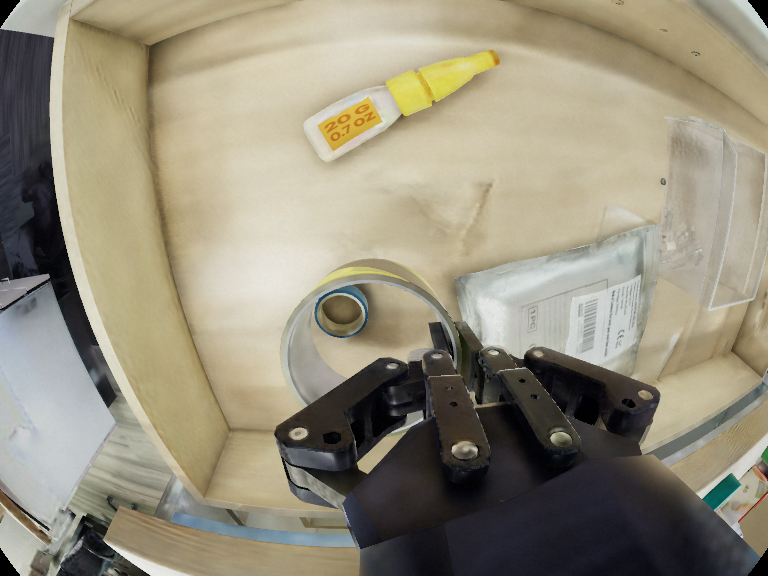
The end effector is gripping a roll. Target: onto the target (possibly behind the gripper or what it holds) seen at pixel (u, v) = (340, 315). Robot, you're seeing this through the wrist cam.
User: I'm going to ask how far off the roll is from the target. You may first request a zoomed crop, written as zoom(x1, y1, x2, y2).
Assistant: zoom(260, 230, 460, 430)
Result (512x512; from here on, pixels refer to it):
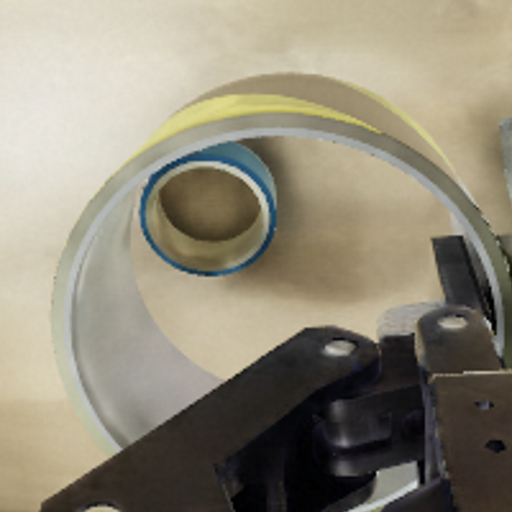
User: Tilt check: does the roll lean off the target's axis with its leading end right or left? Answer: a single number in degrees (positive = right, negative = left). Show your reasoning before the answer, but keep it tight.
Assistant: Leading end at (290, 252)
30 mm back along its center line: (285, 300)
If it were straight, that would be at (292, 324)
The difference has a component of 8.9 px left
At about 4.84 px/mm, that's 8.9 / 4.84 = 1.8 mm
Its tail end leans asin(1.8 / 30) = 3° that way, so its leading end points right
Final answer: 3
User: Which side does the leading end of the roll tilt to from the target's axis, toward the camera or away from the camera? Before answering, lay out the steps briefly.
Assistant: If it were straight, the roll would be seen about 30° from end-on
It's seen about 20° from end-on
Its tail end leans 30 - 20 = 10° toward the camera, so its leading end points away from the camera
Final answer: away
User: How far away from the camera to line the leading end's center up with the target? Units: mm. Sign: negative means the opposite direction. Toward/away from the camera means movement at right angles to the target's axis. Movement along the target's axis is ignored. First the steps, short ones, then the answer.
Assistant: Leading end at (290, 252), target at (207, 217)
Gap along the axis ≈ 9.9 mm
Pushed straight on, it lands at (290, 232)
Its miss has a component of 8.5 px away from the camera
Scale that way ≈ 3.52 px/mm
Offset = 8.5 / 3.52 = 2.4 mm
Final answer: -2.4
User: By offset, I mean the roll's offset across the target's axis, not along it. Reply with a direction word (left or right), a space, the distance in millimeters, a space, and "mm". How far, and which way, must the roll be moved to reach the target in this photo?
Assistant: left 20.9 mm
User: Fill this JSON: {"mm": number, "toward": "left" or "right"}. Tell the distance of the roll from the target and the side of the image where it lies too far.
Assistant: {"mm": 20.9, "toward": "right"}
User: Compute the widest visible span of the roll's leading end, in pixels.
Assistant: 355 px
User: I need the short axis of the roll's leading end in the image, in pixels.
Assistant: 334 px
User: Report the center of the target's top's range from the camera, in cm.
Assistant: 20.4 cm
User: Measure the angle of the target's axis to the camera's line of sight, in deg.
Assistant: 28°
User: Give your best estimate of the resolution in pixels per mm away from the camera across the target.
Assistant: 3.5
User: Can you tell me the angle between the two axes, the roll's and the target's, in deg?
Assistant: 11°
